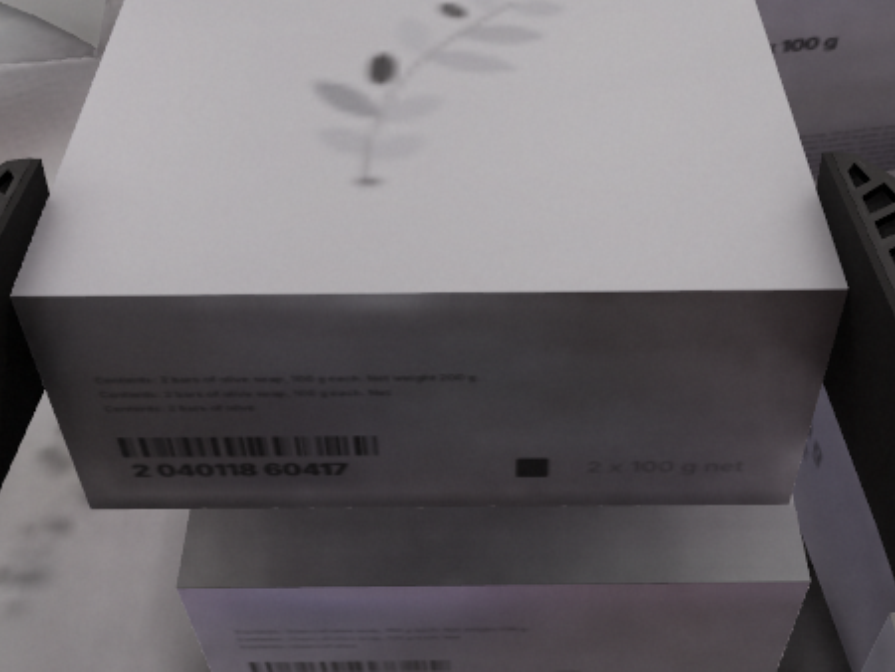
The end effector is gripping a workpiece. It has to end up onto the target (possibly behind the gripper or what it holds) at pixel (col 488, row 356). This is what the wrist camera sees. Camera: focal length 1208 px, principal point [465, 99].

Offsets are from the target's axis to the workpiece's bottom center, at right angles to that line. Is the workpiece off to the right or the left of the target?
It's off to the left.

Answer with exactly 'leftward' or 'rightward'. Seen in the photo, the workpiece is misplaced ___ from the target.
leftward

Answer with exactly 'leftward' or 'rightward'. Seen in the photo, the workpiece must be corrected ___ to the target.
rightward

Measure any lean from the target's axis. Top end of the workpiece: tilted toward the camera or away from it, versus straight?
Away
